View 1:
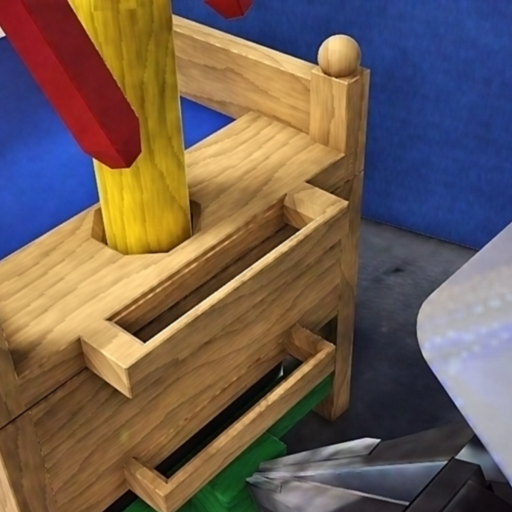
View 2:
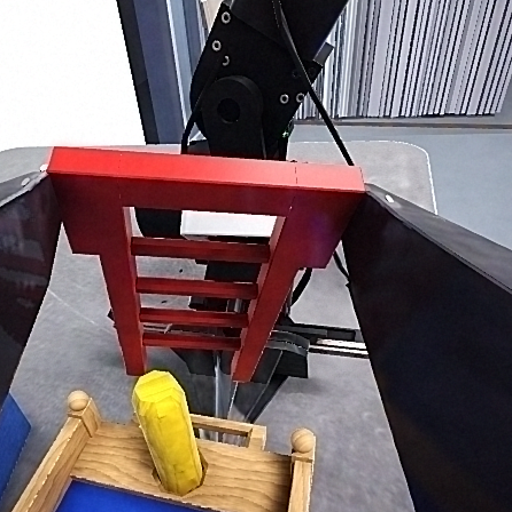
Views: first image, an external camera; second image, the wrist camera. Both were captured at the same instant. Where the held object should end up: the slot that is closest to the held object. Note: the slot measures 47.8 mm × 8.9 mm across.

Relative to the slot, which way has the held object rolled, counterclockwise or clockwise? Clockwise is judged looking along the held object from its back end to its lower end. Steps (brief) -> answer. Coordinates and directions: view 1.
Across its lower end, its midline runs from x=176, y=83 to x=198, y=80
Matched to the slot, that would run from x=178, y=81 to x=196, y=82
So it's rolled about 14° counterclockwise
So: counterclockwise
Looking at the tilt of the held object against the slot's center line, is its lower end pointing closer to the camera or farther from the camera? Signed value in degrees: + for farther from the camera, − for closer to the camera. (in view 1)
-1
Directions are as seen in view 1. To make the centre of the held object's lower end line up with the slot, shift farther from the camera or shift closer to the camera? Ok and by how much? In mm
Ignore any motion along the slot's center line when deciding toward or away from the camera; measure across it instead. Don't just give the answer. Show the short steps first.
View 1: lower end at x=187, y=81, slot at x=221, y=261
View 2: lower end at x=188, y=374, slot at x=194, y=427
Let g be the gap along the axis, d the offset away from view 1's camera, and s the offset to the right in view 1
s ≈ -3.6 mm
In view 1 it looks 29.2 mm out along the axis: 0.78 g + 0.63 d + 0.01 s = 29.2
In view 2 it looks 2.2 mm across the axis (right is positive): -0.95 d - 0.32 s = 2.2
Solving: g = 38.4 mm, d = -1.1 mm
So: farther, 1.1 mm
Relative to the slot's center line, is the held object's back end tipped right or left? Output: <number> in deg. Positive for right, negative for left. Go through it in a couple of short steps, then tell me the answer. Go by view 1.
Lower end at x=187, y=81
10 mm back along its center line: x=158, y=28
If it were straight, that would be at x=182, y=22
The difference has a component of 24.4 px left
At about 6.49 px/mm, that's 24.4 / 6.49 = 3.8 mm
Its back end leans asin(3.8 / 10) = 22° that way, so its lower end points right
So: -22
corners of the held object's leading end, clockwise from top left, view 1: x=234, y=7, x=256, y=2, x=131, y=171, x=108, y=172
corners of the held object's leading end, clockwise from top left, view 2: x=132, y=366, x=244, y=372, x=244, y=383, x=131, y=377
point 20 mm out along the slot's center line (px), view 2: x=188, y=399
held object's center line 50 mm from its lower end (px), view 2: x=194, y=309
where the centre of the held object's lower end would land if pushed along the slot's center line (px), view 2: x=200, y=431
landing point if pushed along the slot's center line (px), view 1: x=202, y=266
